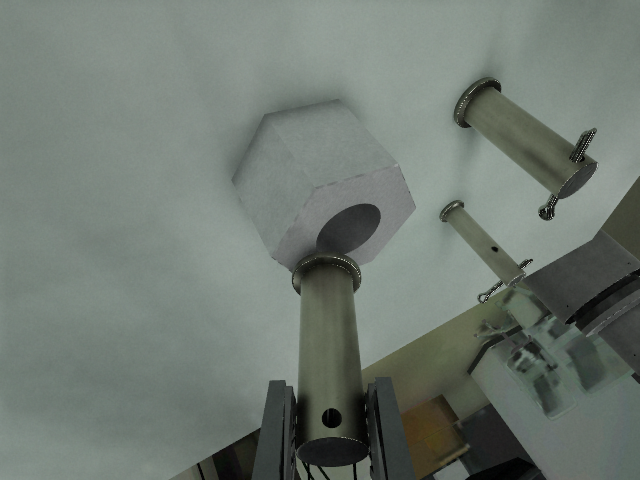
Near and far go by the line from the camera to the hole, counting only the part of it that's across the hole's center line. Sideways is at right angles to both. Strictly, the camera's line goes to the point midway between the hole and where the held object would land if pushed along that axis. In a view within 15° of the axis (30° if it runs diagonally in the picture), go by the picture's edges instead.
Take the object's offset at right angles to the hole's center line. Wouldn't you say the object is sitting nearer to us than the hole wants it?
No
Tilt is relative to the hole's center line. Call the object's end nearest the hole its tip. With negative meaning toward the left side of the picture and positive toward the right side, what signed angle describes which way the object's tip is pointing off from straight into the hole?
+19°
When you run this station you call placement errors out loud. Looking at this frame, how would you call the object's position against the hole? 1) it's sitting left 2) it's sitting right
1
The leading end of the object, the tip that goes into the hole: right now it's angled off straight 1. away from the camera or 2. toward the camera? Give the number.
1
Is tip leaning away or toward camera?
away
